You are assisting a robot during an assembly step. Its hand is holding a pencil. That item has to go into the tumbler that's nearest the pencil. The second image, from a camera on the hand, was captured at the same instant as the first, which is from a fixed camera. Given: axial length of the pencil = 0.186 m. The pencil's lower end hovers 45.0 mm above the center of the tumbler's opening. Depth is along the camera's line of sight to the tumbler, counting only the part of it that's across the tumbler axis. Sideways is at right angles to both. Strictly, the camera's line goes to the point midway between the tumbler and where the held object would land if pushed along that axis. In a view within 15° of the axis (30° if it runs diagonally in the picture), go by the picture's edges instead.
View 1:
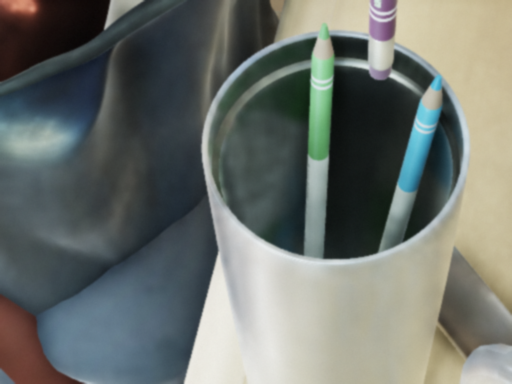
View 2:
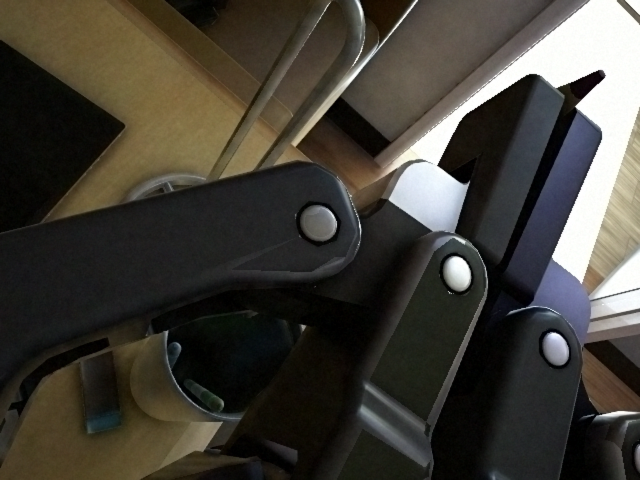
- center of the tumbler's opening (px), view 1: (335, 142)
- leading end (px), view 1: (380, 72)
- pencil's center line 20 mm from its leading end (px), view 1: (382, 32)
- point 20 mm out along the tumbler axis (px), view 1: (335, 108)
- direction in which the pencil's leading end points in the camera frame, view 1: [0.04, 0.45, 0.89]
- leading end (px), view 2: (246, 311)
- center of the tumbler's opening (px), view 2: (238, 343)
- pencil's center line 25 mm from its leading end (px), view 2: (265, 299)
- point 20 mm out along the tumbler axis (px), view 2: (250, 337)
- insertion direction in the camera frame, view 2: [-0.42, 0.32, 0.85]
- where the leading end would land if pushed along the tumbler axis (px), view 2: (221, 328)
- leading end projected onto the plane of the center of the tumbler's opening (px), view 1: (376, 151)
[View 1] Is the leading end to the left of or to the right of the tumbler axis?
right
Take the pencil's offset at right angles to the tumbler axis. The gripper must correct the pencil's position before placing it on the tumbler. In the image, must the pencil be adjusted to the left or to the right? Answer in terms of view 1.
To the left
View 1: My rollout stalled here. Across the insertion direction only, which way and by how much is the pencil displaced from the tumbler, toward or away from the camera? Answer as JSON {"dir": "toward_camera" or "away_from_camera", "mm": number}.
{"dir": "toward_camera", "mm": 3}
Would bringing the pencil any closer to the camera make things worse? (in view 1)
Yes
